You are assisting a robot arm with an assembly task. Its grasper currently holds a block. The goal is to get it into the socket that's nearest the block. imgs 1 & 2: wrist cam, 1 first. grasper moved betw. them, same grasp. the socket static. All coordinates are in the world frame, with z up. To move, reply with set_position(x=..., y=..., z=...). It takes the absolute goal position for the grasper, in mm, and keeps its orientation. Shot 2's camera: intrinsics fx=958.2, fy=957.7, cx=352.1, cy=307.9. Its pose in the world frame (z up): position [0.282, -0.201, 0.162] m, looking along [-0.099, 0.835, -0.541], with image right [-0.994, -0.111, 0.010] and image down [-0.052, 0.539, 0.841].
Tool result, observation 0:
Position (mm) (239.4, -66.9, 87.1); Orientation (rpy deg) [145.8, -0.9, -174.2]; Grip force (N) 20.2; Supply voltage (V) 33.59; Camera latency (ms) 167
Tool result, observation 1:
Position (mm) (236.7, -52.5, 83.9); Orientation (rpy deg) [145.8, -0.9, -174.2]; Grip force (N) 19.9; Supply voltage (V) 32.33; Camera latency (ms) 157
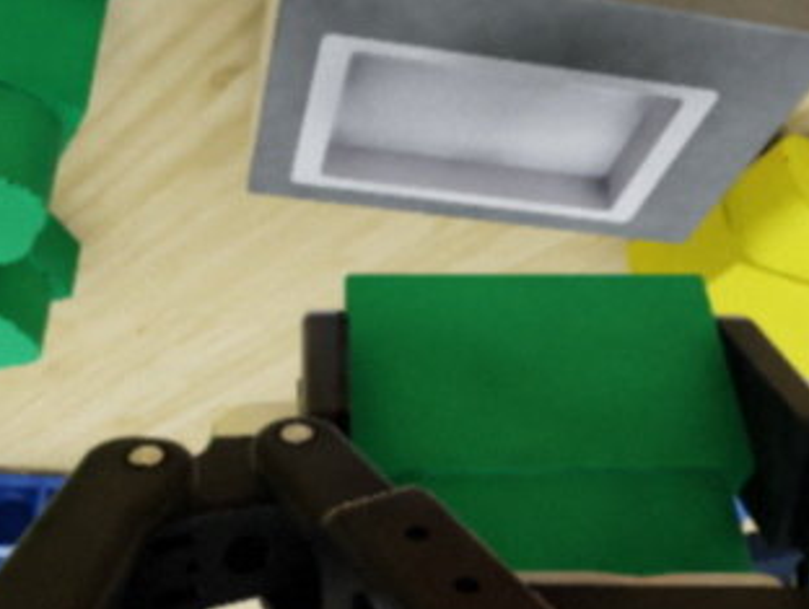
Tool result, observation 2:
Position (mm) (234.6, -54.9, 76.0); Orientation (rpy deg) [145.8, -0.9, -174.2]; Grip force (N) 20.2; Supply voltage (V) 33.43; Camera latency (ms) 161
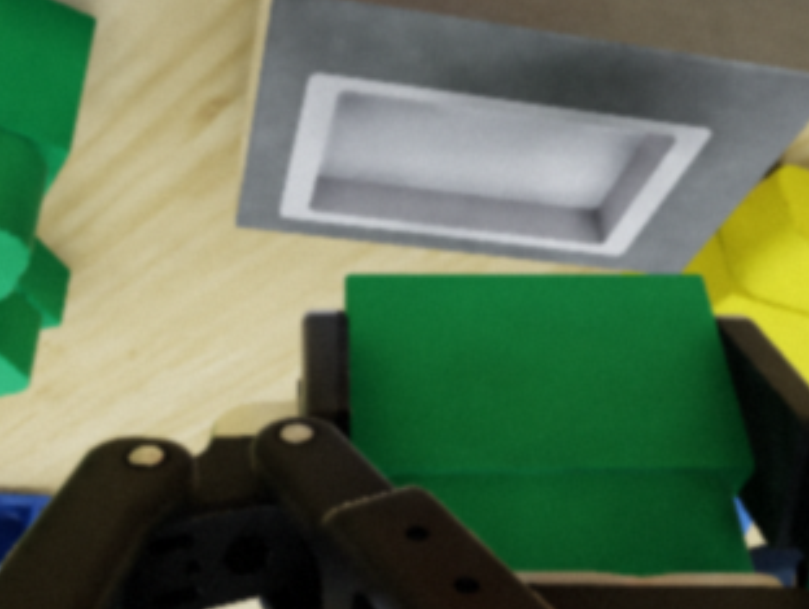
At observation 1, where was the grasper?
(236.7, -52.5, 83.9)
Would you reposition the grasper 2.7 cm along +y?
set_position(x=234.6, y=-27.9, z=76.0)
